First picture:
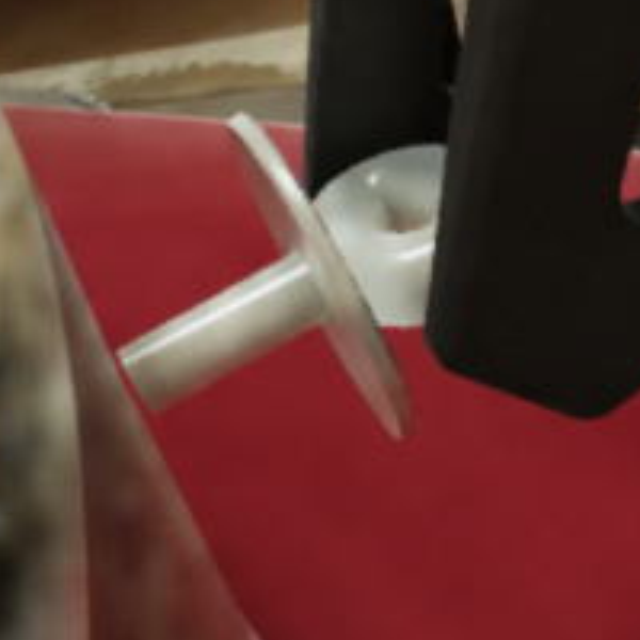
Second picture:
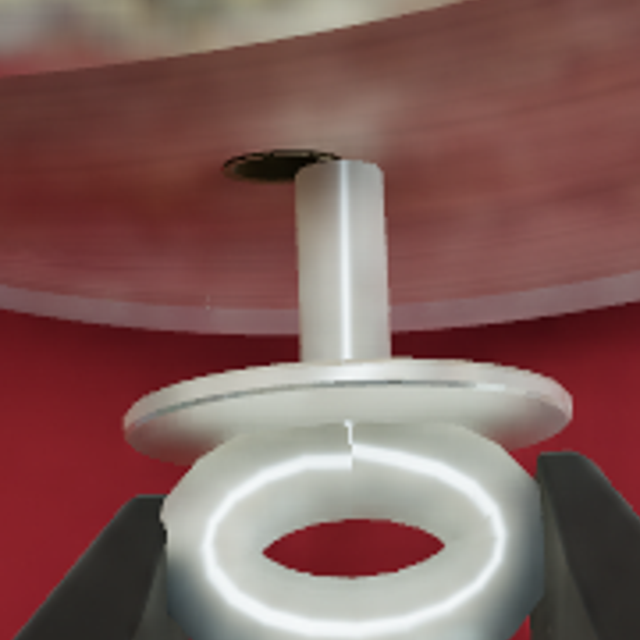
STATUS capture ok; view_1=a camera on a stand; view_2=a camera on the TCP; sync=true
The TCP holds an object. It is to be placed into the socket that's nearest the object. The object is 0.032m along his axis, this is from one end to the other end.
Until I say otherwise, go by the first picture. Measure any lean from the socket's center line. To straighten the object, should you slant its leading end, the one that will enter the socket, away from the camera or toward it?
toward
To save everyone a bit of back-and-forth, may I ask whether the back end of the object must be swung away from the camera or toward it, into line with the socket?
Away
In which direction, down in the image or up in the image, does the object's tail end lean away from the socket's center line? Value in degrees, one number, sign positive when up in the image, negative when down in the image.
4.5
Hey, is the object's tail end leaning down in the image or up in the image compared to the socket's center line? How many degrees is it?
Up, 4.5°
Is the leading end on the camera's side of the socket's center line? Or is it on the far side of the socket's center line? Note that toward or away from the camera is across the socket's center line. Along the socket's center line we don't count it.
Far side
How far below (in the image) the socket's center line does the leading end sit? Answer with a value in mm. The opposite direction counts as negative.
-3.5
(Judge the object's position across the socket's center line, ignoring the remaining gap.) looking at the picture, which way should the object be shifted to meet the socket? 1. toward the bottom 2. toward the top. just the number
1
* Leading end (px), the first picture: [134, 383]
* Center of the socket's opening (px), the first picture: [142, 431]
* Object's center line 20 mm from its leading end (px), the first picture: [369, 253]
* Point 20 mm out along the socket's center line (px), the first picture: [389, 319]
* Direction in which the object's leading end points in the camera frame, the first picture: [-0.87, 0.48, -0.02]
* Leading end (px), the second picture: [338, 174]
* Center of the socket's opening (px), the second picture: [282, 170]
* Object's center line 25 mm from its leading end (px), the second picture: [354, 576]
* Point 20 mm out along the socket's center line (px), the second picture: [295, 483]
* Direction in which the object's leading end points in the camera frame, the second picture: [-0.05, -0.92, 0.40]
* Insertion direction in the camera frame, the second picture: [-0.06, -0.95, 0.31]
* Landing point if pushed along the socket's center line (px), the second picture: [338, 159]
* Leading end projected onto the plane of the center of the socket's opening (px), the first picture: [123, 388]
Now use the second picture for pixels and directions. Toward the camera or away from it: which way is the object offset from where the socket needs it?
Toward
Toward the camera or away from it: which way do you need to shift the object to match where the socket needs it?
Away
